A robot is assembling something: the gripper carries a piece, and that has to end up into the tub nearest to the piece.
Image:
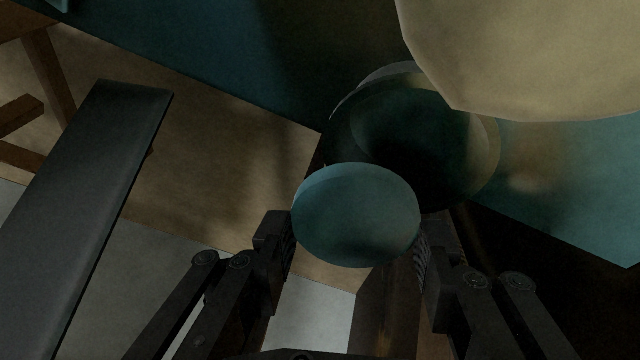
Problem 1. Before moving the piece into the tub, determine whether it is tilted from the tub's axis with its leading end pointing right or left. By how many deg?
left, 7.2 degrees
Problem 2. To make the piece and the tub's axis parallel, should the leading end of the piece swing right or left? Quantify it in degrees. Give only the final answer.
right, 7.2 degrees
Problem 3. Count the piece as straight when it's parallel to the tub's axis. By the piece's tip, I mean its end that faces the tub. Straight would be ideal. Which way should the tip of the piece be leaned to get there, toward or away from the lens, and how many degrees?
Toward the lens, 4.9°
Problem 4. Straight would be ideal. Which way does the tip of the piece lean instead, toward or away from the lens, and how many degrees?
Away from the lens, 4.9°
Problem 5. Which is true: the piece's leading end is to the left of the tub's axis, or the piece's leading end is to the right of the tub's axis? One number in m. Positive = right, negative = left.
-0.0162
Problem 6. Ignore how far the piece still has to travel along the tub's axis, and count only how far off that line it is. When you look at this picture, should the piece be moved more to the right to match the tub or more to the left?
right
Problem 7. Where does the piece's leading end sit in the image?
(354, 208)
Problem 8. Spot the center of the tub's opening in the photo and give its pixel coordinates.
(404, 158)
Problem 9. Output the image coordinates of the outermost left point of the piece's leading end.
(295, 204)
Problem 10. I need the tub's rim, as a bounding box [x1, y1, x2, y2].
[331, 87, 489, 209]
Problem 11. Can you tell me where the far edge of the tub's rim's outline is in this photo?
(394, 208)
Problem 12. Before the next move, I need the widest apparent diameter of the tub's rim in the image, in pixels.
158 px
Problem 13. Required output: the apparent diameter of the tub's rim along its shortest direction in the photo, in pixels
121 px
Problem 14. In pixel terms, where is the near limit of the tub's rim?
(417, 87)
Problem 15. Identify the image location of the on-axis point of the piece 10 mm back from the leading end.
(353, 229)
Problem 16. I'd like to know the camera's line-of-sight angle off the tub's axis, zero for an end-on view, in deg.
38.2 degrees
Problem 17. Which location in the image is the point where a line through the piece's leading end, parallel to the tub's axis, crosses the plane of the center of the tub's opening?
(365, 153)
